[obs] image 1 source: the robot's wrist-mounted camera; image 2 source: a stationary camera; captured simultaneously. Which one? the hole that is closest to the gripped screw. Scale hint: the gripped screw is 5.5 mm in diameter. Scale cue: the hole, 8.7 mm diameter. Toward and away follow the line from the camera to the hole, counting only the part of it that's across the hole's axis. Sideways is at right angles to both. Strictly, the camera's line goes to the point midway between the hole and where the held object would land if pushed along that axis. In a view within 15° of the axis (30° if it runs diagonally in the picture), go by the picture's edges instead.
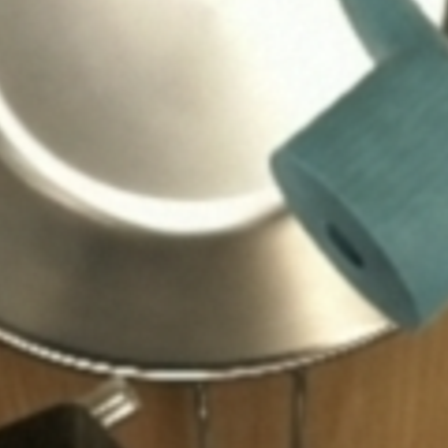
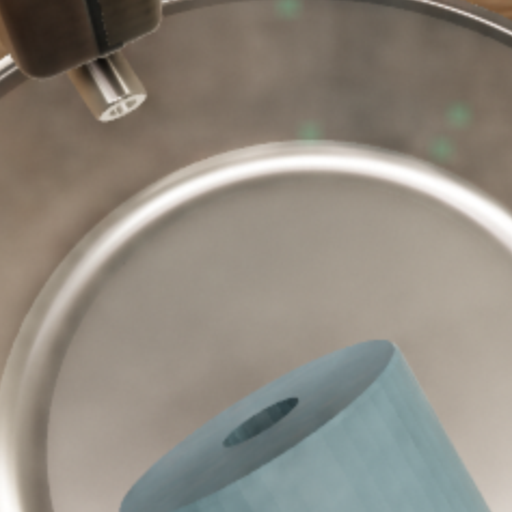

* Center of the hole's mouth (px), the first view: (342,244)
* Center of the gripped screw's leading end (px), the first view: (129,392)
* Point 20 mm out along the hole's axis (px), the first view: (230,338)
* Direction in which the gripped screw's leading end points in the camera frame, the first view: [0.83, -0.56, -0.06]
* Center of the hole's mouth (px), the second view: (260,421)
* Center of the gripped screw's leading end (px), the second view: (123,107)
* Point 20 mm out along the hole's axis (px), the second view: (162,255)
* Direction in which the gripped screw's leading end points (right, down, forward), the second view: [0.54, 0.84, -0.01]
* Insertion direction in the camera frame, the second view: [0.47, 0.87, 0.14]
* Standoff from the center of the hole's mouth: 35 mm
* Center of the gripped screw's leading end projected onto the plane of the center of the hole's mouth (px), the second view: (294,400)
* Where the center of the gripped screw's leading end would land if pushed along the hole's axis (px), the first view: (333,225)
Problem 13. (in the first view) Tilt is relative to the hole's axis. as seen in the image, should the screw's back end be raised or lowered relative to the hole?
it should be lowered.
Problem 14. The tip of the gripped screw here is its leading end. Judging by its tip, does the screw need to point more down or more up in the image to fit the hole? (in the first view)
up
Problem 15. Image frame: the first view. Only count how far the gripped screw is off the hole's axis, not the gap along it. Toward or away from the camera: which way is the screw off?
Toward the camera
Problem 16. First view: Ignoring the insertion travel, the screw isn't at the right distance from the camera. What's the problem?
It's too close to the camera.
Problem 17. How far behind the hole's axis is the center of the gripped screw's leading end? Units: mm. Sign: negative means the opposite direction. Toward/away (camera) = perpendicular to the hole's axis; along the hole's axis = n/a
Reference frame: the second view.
0
